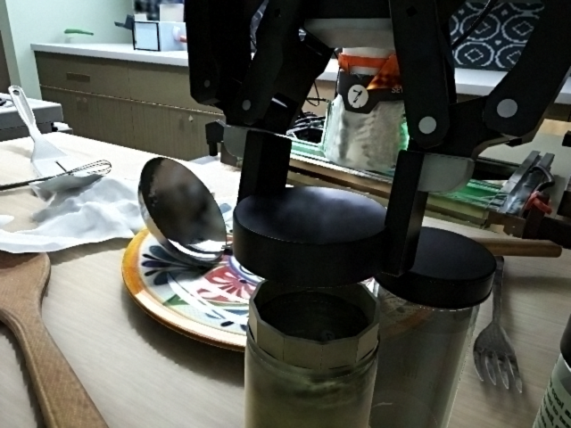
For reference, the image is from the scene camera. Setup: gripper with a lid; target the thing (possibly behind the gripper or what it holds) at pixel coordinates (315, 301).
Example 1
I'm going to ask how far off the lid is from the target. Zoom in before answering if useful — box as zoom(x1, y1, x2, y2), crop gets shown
zoom(200, 130, 480, 410)
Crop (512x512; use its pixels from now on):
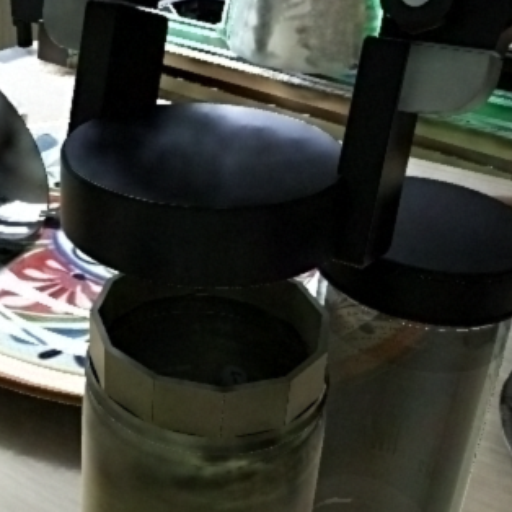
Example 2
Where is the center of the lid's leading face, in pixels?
(202, 215)
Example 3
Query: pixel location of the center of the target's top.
(210, 312)
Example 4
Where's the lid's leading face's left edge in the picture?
(62, 206)
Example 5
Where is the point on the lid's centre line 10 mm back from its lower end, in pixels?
(204, 163)
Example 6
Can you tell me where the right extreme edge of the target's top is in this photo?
(331, 323)
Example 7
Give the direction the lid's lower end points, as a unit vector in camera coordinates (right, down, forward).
[-0.02, 0.93, 0.37]
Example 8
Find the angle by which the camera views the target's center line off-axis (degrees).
56.1°
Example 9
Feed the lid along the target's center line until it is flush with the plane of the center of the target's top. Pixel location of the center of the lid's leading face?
(195, 305)
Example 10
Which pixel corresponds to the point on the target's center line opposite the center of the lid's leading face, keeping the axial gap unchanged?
(218, 221)
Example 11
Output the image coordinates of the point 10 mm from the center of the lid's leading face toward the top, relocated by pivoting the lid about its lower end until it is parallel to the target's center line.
(205, 164)
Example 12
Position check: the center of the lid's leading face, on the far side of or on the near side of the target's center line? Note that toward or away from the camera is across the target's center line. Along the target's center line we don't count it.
Far side
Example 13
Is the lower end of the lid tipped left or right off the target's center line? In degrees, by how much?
Right, 1.3°
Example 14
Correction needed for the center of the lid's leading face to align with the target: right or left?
Right
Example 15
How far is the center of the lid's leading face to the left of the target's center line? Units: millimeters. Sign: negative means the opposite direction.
3.0
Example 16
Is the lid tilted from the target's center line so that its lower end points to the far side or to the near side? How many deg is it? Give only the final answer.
Near side, 1.2°
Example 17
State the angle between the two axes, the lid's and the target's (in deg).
1.8°
